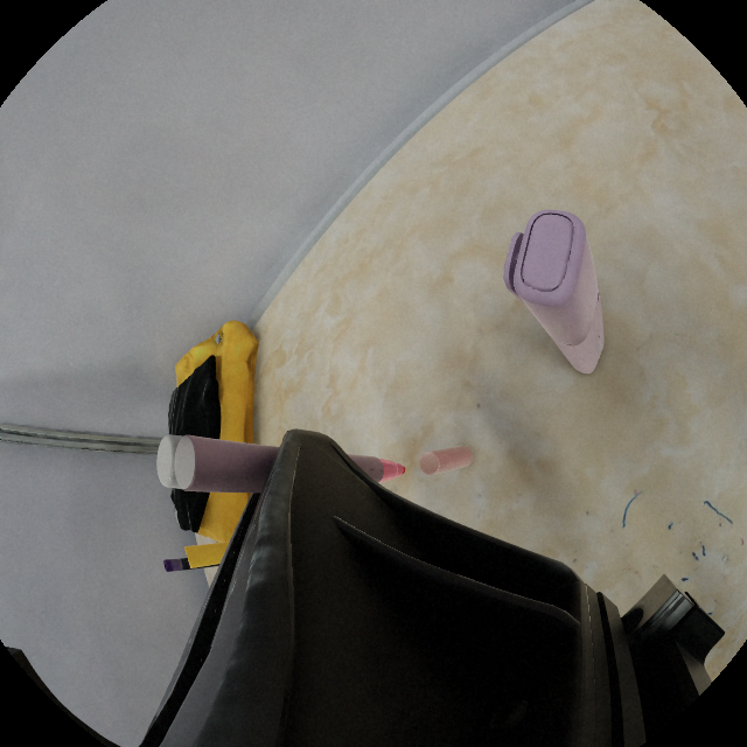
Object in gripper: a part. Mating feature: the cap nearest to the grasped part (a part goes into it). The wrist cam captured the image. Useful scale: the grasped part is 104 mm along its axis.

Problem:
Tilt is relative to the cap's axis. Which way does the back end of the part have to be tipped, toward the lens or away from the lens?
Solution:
Away from the lens
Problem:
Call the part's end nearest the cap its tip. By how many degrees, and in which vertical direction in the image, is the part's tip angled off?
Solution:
4° down
